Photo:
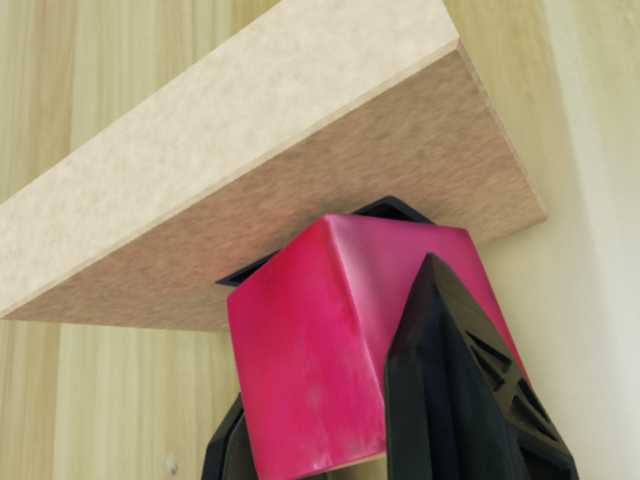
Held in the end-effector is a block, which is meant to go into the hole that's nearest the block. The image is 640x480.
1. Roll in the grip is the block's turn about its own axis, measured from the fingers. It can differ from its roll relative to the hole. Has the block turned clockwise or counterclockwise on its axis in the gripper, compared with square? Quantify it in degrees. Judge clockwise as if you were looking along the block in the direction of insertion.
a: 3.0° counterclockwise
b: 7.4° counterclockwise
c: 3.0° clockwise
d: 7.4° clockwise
b

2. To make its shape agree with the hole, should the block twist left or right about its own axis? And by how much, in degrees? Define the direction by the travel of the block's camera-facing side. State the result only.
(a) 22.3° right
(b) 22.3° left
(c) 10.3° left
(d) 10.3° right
a

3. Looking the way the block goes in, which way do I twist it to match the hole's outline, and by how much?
Clockwise, 22.3°

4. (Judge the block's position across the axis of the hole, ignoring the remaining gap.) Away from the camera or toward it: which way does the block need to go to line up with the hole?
away

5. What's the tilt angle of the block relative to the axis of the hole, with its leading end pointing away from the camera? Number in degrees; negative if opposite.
3.0

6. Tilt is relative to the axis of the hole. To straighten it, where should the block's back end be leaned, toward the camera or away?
It should be leaned away from the camera.
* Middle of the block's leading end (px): (345, 262)
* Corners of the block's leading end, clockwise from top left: (222, 297), (327, 207), (469, 227), (356, 298)
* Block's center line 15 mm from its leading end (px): (364, 327)
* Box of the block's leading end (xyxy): [222, 207, 469, 298]
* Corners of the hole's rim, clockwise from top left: (227, 280), (387, 200), (446, 240), (317, 298)
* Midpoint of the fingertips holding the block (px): (358, 302)
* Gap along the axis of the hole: 4.0 mm
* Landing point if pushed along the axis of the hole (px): (339, 246)
